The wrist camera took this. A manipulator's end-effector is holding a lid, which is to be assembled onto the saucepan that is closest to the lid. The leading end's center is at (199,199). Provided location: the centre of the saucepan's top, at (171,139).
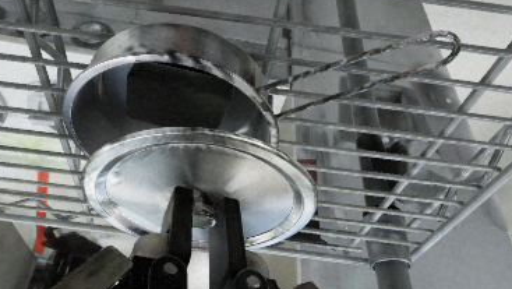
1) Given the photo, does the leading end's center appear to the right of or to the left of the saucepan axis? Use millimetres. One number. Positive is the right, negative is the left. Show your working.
Leading end at (199,199), saucepan at (171,139)
Gap along the axis ≈ 27.0 mm
Pushed straight on, it lands at (206,150)
Its miss has a component of 36.9 px to the right
Scale that way ≈ 2.14 px/mm
Offset = 36.9 / 2.14 = 17.2 mm
=> 17.2

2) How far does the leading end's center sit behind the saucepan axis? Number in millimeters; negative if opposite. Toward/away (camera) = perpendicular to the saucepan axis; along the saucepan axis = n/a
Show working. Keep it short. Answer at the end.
Leading end at (199,199), saucepan at (171,139)
Gap along the axis ≈ 27.0 mm
Pushed straight on, it lands at (206,150)
Its miss has a component of 5.2 px away from the viewer
Scale that way ≈ 1.3 px/mm
Offset = 5.2 / 1.3 = 4.0 mm
=> 4.0

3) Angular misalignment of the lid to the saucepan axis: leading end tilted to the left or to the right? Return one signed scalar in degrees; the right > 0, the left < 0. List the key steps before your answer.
Leading end at (199,199)
10 mm back along its center line: (197,220)
If it were straight, that would be at (197,220)
The difference has a component of 0.5 px to the right
At about 2.39 px/mm, that's 0.5 / 2.39 = 0.2 mm
Its rear end leans asin(0.2 / 10) = 1° that way, so its leading end points to the left
=> -1
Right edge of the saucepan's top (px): (275,156)
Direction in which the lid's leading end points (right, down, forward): [0.06, -0.78, 0.62]
